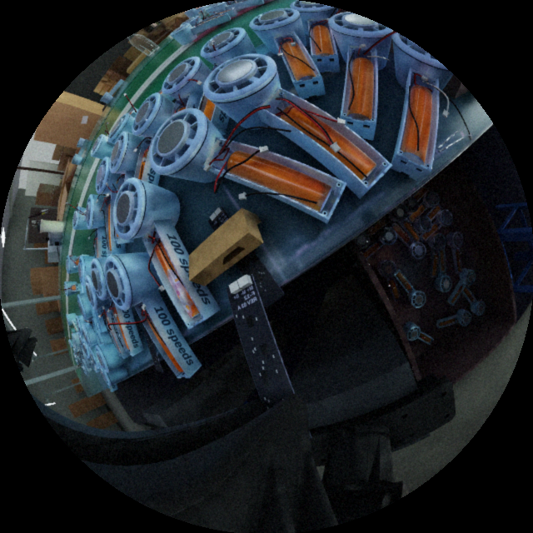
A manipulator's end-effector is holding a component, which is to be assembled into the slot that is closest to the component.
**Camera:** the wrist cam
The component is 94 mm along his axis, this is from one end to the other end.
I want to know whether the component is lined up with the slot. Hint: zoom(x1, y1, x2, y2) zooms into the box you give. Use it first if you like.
zoom(100, 190, 370, 460)
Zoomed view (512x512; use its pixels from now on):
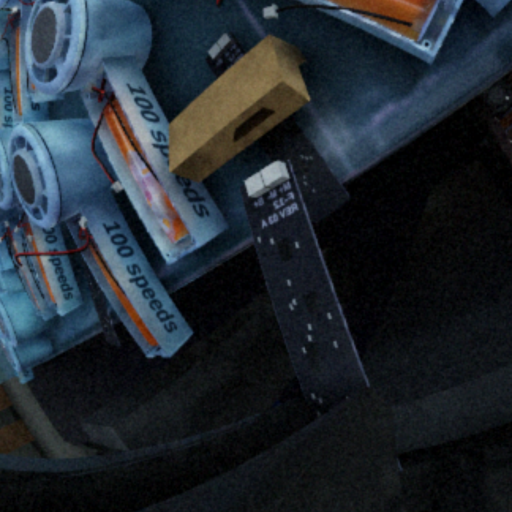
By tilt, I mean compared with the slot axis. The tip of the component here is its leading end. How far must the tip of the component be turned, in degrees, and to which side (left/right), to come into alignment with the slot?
4 degrees, right
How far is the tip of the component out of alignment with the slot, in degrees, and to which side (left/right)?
4 degrees, left
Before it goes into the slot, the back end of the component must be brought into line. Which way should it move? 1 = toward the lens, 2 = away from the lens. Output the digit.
1
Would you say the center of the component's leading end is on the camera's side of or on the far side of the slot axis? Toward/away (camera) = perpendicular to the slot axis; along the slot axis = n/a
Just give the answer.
Camera's side
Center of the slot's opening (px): (249, 124)
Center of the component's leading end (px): (259, 172)
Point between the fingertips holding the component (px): (337, 402)
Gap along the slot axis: 24 mm
